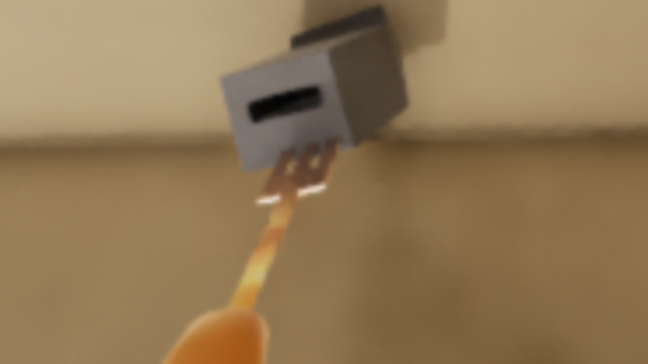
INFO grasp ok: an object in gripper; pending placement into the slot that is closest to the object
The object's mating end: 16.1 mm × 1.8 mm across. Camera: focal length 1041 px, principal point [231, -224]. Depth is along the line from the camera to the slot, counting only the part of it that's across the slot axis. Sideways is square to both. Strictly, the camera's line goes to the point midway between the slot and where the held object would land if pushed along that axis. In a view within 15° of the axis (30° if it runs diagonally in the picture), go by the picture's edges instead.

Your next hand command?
Swing the object's back end 14° up in the image, pivoting on its leading end. Shift the object 11.5 mm up in the image and 1.7 mm away from the camera. Then guide it straight in.

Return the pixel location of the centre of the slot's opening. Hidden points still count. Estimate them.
[284, 104]

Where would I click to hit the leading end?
[312, 144]

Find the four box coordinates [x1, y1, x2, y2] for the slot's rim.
[248, 86, 321, 122]

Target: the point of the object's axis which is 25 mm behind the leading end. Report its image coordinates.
[291, 192]

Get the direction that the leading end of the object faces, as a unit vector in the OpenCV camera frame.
[0.26, -0.08, 0.96]

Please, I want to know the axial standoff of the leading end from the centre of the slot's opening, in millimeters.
1.0 mm

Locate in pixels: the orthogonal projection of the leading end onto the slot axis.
[283, 104]

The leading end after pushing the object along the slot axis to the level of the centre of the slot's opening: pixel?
[313, 143]
